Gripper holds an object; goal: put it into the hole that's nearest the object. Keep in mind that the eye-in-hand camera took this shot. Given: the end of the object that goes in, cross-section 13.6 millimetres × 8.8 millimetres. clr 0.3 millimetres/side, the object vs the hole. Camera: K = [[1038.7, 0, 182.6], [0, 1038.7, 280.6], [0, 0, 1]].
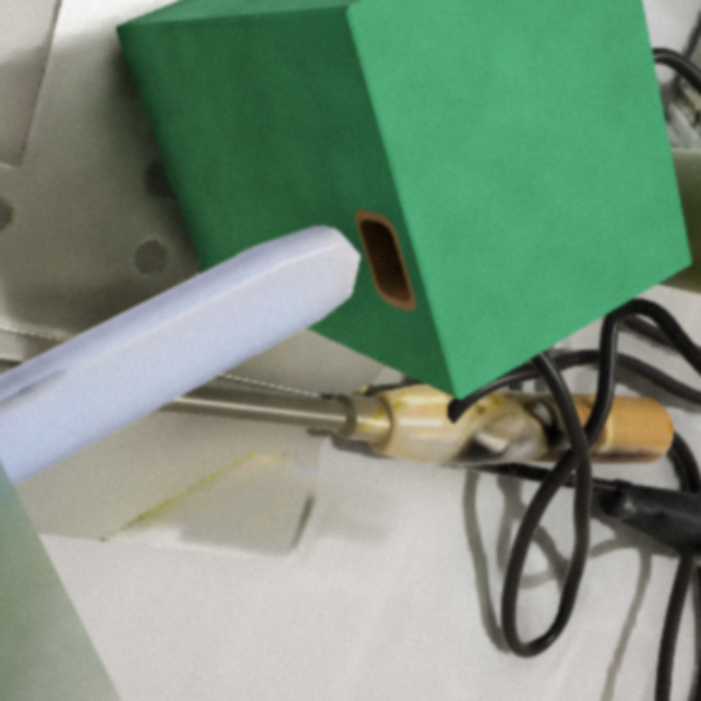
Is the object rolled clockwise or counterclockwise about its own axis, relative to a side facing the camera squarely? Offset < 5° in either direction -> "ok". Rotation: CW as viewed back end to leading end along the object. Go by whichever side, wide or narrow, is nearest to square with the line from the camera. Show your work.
Across its leading end, its midline runs from [343, 228] to [355, 265]
Square to the camera, that would run from [339, 229] to [359, 265]
So it's rolled about 22° clockwise
Answer: clockwise
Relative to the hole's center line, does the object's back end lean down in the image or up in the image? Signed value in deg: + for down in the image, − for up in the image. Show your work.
Leading end at [349, 247]
50 mm back along its center line: [56, 402]
If it were straight, that would be at [55, 398]
The difference has a component of 4.1 px down in the image
At about 7.25 px/mm, that's 4.1 / 7.25 = 0.6 mm
Its back end leans asin(0.6 / 50) = 1° that way, so its leading end points up in the image
Answer: 1
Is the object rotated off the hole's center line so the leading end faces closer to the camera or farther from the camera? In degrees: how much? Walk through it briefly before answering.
If it were straight, the object would be seen about 65° from end-on
It's seen about 65° from end-on
Its back end leans 65 - 65 = 0°
Answer: 0°
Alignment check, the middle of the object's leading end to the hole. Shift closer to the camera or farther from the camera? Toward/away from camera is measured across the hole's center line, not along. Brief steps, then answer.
Leading end at [349, 247], hole at [385, 260]
Gap along the axis ≈ 8.4 mm
Pushed straight in, it lands at [394, 224]
Its miss has a component of 24.9 px closer to the camera
Scale that way ≈ 2.98 px/mm
Offset = 24.9 / 2.98 = 8.4 mm
Answer: farther
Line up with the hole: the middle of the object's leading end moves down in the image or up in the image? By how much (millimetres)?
down, 4.4 mm
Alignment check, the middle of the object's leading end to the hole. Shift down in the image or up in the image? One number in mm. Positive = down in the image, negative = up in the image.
4.4
